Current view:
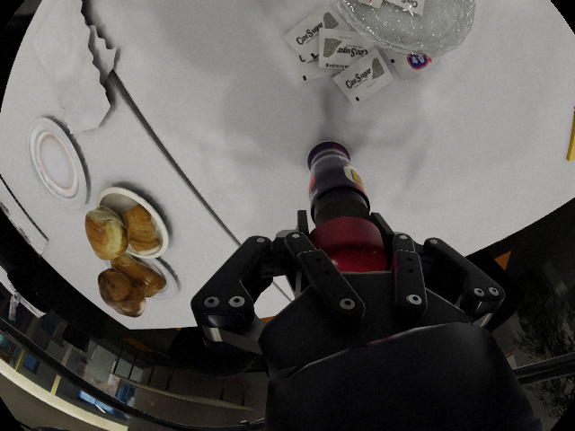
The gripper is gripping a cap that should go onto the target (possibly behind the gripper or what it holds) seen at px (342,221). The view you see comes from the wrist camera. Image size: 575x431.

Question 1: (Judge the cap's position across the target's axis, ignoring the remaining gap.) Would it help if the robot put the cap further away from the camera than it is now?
Yes
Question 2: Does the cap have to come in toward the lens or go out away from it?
out
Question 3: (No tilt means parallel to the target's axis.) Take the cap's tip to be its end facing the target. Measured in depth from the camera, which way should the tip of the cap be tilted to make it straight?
Away from the camera
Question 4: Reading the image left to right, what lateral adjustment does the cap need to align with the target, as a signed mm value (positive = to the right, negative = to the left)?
+2.8 mm
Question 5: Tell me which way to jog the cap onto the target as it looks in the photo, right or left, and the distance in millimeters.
Right, 2.8 millimeters
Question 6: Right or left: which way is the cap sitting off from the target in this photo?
left
